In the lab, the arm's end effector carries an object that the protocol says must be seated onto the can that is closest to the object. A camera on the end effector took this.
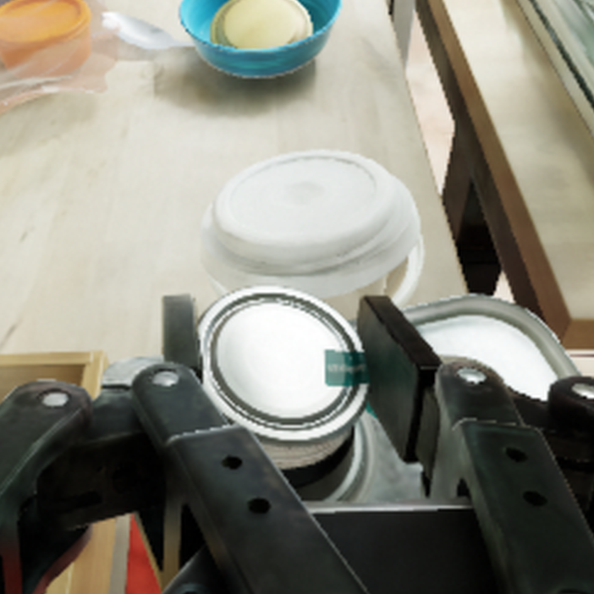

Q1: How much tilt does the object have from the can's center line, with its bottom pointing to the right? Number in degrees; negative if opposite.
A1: -12
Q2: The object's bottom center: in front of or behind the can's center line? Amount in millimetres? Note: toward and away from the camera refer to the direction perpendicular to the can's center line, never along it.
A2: 2.4 mm behind
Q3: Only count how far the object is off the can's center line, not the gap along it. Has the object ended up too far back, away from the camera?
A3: Yes
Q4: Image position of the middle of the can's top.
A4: [278, 415]
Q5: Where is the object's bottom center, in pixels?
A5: [270, 386]
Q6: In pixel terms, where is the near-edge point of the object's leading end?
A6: [273, 471]
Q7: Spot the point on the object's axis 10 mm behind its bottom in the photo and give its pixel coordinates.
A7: [279, 363]
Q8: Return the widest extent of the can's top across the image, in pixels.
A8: 154
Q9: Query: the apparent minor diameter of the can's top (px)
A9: 138
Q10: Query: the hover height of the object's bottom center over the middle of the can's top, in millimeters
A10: 9.5
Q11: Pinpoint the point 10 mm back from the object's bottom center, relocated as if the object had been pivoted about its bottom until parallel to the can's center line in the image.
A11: [269, 362]
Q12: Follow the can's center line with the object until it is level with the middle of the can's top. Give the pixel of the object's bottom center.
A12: [271, 406]
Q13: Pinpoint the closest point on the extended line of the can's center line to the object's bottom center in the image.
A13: [278, 394]
